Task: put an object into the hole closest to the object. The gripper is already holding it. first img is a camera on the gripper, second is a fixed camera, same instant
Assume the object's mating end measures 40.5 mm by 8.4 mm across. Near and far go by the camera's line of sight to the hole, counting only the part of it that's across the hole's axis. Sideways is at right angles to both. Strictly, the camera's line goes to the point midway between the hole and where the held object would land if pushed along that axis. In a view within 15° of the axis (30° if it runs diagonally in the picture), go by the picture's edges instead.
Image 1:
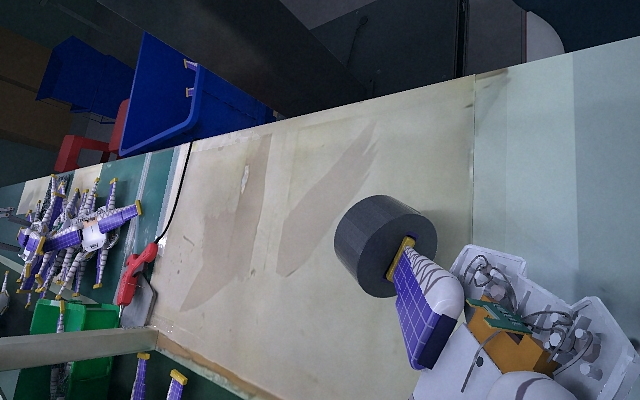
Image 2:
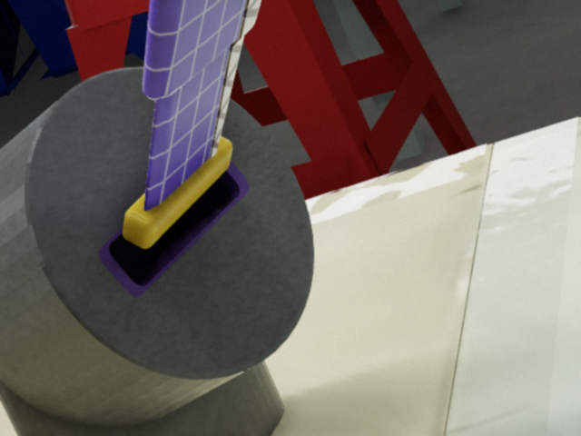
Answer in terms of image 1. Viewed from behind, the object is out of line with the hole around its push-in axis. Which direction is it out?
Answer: Counterclockwise

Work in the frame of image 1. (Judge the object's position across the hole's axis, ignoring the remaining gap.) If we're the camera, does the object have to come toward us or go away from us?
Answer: away from us

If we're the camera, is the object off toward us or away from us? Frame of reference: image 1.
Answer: toward us

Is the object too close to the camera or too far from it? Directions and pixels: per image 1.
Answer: Too close

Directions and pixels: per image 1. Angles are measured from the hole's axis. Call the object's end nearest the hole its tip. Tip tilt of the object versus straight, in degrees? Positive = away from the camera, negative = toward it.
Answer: +30°

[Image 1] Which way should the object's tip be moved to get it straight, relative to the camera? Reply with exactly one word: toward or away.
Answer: toward

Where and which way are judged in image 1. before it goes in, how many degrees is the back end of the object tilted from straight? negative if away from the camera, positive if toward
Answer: +30°
